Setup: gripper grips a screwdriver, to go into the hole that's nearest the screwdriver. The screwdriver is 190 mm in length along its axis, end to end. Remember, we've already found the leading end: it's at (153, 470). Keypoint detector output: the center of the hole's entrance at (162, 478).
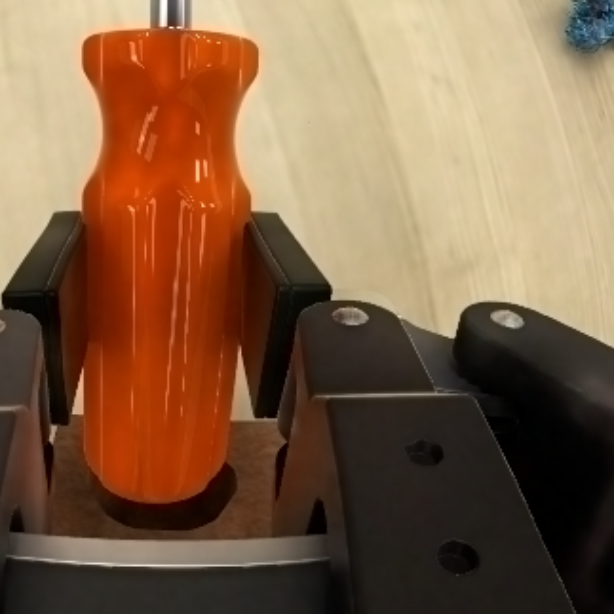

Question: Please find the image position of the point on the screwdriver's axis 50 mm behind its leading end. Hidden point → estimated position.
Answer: (165, 242)
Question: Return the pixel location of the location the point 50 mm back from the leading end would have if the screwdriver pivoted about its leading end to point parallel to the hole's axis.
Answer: (167, 245)
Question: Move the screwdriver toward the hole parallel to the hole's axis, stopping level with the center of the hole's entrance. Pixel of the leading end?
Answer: (151, 496)
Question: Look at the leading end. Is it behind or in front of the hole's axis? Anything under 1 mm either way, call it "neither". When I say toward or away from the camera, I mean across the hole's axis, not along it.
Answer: in front
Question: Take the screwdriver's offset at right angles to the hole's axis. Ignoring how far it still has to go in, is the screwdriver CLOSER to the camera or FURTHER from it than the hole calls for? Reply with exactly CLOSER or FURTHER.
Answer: CLOSER
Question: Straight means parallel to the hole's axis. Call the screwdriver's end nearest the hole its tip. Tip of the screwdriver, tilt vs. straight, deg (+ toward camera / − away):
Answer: 2°
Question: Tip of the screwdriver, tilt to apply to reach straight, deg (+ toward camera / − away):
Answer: -2°
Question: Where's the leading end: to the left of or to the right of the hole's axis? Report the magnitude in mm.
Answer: left, 2 mm
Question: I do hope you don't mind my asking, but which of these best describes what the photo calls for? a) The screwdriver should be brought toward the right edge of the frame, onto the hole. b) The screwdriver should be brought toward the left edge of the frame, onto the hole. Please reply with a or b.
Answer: a
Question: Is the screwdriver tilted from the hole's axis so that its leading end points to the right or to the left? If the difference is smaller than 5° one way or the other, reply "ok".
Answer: ok
